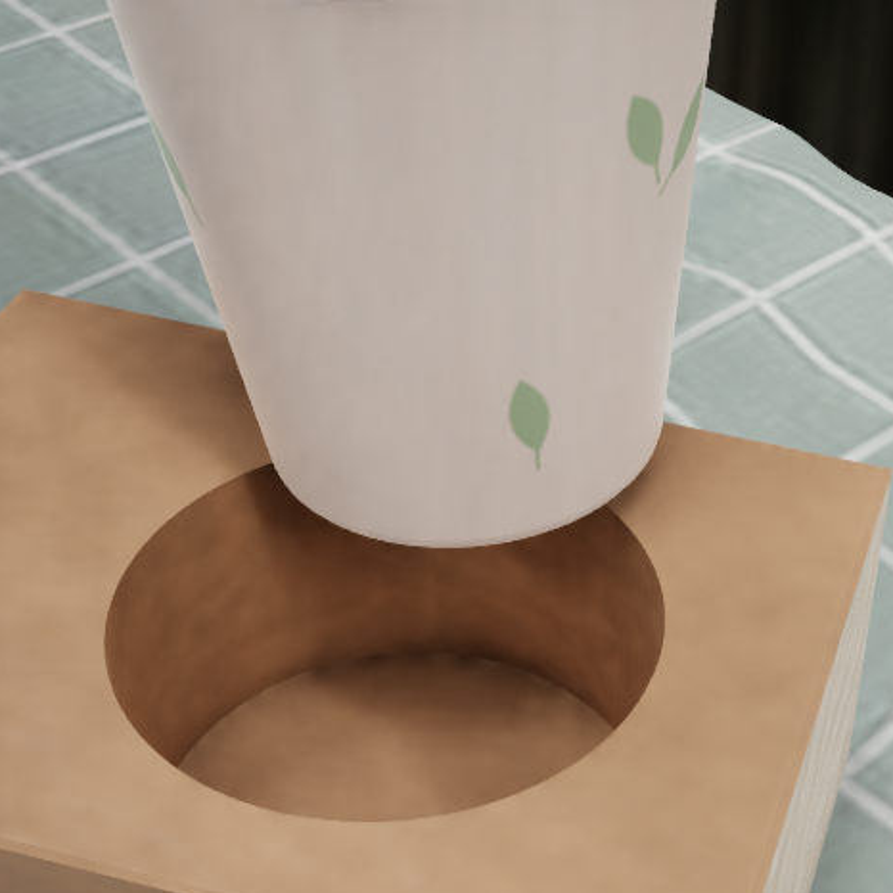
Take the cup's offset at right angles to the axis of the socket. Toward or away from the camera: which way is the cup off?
Away from the camera
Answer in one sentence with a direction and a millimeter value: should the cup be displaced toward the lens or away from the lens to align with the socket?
It should be displaced 31.9 mm toward the lens.
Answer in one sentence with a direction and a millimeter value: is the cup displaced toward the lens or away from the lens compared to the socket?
It is displaced 31.9 mm away from the lens.
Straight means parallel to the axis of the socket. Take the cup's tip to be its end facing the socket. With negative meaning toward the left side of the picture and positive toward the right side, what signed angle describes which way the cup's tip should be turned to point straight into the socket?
-3°
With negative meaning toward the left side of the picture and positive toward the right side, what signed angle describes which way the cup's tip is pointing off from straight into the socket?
+3°
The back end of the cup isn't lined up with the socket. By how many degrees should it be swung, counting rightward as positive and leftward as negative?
+3°
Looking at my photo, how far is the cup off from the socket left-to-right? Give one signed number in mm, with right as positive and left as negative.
+10.9 mm
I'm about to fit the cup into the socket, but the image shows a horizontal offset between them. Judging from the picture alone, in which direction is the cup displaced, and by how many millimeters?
Right, 10.9 mm.
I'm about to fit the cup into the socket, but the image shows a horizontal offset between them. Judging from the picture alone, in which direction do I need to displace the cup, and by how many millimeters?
Left, 10.9 mm.
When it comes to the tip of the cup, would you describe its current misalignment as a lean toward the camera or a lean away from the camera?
Toward
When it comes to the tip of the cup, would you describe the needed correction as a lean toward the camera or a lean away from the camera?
Away
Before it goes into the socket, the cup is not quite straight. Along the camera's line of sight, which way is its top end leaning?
Away from the camera
